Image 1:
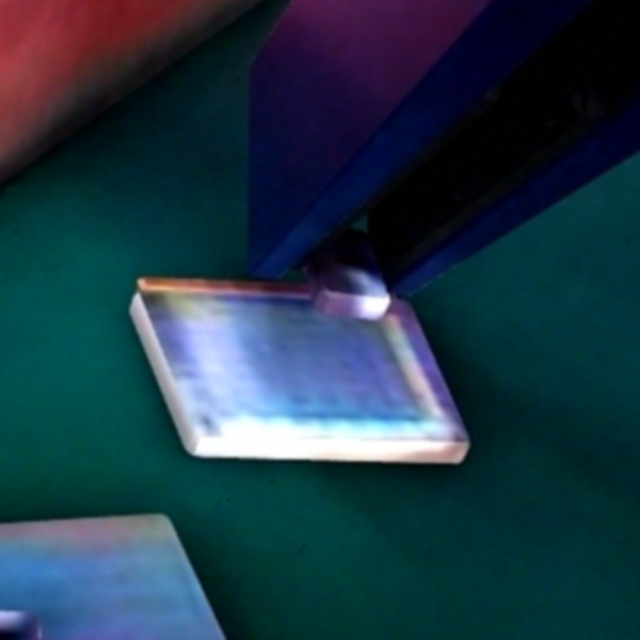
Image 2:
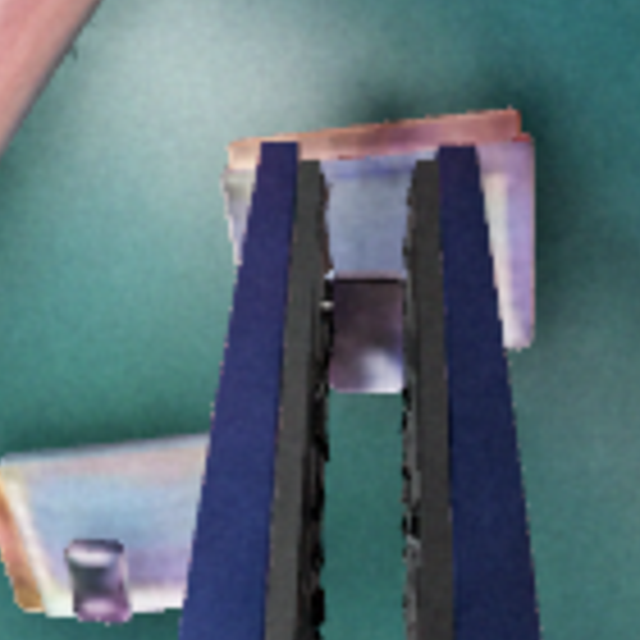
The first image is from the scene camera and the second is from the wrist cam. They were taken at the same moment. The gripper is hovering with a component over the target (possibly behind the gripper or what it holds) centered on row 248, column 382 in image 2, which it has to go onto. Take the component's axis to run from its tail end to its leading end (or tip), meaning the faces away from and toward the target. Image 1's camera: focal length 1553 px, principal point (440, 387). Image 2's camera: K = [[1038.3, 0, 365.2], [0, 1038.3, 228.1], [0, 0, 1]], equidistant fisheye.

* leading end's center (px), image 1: (338, 278)
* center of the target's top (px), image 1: (305, 352)
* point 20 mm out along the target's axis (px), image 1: (356, 225)
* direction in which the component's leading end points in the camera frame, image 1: [-0.36, 0.72, 0.59]
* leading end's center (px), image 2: (367, 328)
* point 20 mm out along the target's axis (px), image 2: (383, 305)
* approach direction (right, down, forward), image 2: [0.01, -0.28, 0.96]
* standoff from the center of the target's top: 15.4 mm
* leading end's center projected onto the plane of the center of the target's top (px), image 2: (368, 282)
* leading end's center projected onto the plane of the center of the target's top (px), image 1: (299, 375)
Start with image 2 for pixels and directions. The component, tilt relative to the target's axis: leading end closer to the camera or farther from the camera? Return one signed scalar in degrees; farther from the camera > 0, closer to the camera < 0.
0
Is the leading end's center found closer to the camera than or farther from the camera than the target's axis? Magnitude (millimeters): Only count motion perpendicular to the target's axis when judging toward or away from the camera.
farther, 4.5 mm
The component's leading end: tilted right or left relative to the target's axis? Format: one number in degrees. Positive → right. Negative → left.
0
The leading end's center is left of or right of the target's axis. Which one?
left
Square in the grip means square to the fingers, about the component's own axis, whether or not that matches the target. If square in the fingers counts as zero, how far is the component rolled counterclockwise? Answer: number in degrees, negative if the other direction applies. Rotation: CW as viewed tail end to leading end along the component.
0
